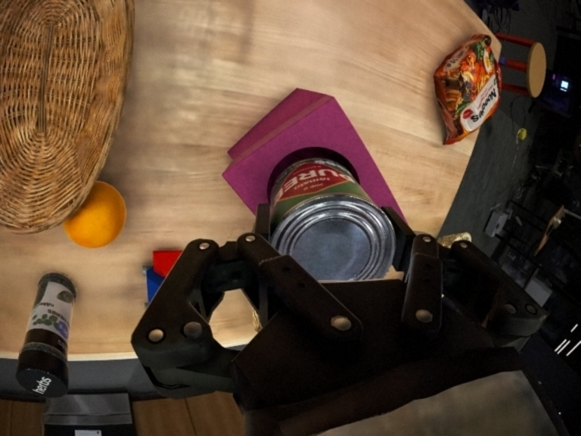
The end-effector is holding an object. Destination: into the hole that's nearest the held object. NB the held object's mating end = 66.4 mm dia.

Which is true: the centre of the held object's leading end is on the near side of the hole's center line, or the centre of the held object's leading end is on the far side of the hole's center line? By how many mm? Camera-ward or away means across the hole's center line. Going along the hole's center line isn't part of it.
Far side, 5.5 mm

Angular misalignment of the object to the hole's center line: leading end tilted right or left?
Left

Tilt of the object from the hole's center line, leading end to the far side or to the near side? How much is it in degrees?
Far side, 1.2 degrees

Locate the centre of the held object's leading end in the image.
[315, 201]

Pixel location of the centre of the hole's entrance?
[314, 193]

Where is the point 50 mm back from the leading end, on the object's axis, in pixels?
[326, 233]

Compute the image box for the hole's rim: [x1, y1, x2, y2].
[267, 147, 360, 233]

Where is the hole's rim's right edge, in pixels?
[360, 185]

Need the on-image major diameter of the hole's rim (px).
93 px

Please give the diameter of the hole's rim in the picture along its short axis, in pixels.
87 px

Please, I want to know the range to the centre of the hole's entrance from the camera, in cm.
21.0 cm

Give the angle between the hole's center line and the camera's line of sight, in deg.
22.2 degrees

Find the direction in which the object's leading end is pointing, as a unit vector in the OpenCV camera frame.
[-0.05, -0.42, 0.91]

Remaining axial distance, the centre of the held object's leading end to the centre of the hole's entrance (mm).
2.7 mm

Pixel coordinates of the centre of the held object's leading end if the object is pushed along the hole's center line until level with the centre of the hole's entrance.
[314, 199]

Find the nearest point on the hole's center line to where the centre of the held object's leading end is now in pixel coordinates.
[314, 194]

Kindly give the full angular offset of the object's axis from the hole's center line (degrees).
3.8 degrees
